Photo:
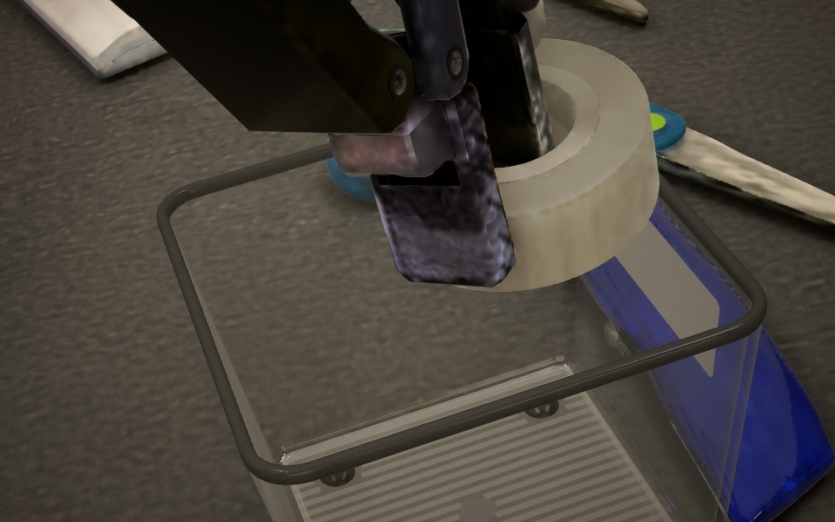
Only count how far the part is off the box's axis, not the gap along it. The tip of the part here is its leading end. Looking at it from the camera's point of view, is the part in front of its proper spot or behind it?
behind
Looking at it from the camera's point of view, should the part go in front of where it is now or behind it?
front
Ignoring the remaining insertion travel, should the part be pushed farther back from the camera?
No.
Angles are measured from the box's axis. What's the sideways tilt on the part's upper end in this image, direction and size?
Left, 4°
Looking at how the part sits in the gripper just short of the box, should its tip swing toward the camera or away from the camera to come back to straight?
Its tip should swing 6° toward the camera.
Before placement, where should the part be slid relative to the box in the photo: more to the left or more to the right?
It should be slid more to the left.
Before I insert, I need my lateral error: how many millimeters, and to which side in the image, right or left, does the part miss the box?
18.3 mm, right
